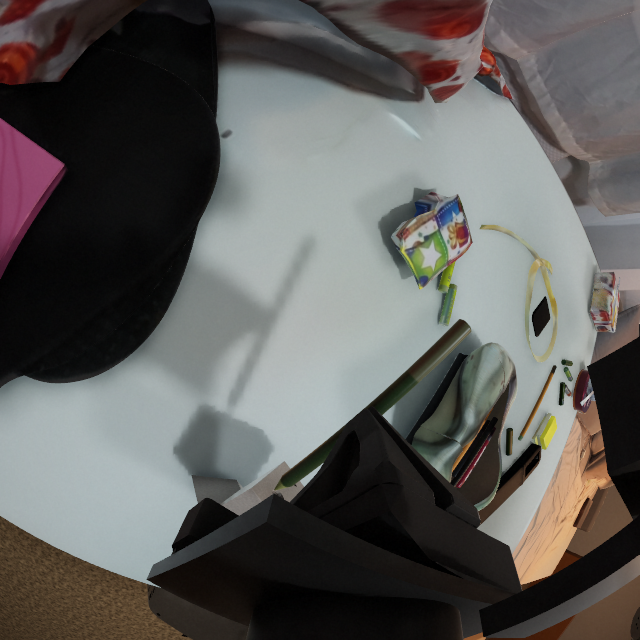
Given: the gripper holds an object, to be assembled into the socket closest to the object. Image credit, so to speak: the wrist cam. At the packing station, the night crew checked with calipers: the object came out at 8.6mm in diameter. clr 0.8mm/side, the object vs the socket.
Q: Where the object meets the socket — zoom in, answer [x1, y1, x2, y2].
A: [230, 440, 330, 540]
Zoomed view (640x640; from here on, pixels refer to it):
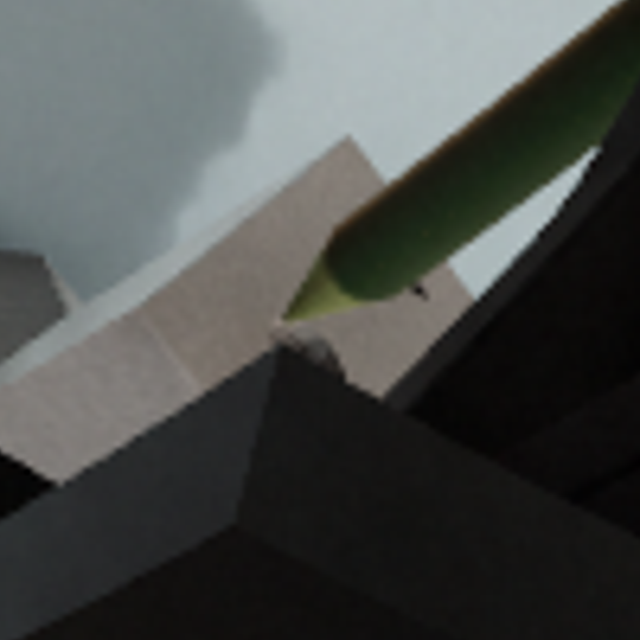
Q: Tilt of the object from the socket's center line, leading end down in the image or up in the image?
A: Down
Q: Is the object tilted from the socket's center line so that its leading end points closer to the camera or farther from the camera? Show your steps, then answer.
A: If it were straight, the object would be seen about 60° from end-on
It's seen about 53° from end-on
Its tail end leans 60 - 53 = 7° closer to the camera, so its leading end points farther from the camera
So: Farther
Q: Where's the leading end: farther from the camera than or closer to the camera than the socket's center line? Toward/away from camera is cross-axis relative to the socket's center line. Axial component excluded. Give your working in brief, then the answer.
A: Leading end at (285, 320), socket at (310, 362)
Gap along the axis ≈ 1.8 mm
Pushed straight in, it lands at (271, 328)
Its miss has a component of 13.3 px closer to the camera
Scale that way ≈ 5.32 px/mm
Offset = 13.3 / 5.32 = 2.5 mm
So: Closer
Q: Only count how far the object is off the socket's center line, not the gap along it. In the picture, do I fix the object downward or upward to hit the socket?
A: Fix it downward in the picture.
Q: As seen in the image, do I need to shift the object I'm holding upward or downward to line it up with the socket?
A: downward
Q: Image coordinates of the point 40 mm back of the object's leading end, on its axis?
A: (590, 88)
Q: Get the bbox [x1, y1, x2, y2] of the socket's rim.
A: [271, 315, 347, 408]
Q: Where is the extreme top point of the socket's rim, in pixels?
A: (279, 316)
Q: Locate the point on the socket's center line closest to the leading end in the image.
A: (324, 353)
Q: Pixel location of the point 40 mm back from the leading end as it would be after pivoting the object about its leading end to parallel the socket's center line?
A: (626, 100)
